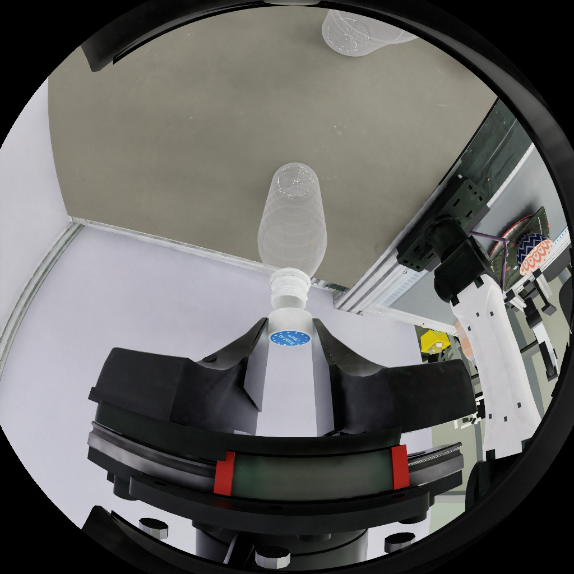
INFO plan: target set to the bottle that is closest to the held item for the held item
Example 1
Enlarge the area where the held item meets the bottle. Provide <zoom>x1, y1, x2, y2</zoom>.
<zoom>240, 280, 340, 380</zoom>
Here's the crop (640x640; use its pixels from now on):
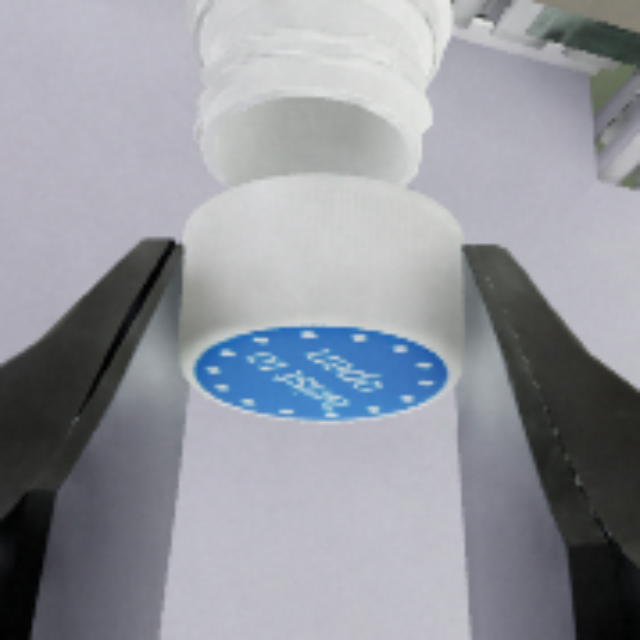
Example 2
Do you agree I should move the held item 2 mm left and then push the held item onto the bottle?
Not yet. Swing the held item's back end 3° towards the camera, pivoting on its leading end. Then make that move, and slide it straight on.
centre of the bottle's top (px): (310, 157)
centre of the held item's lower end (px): (323, 243)
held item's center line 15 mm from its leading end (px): (320, 372)
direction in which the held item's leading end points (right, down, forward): [0.03, -0.81, 0.58]
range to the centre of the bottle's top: 15.8 cm
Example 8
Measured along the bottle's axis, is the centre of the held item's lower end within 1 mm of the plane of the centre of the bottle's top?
no
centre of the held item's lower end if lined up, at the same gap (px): (305, 242)
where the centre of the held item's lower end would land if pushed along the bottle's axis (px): (328, 158)
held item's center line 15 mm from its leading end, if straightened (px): (316, 369)
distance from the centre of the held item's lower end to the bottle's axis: 2 mm
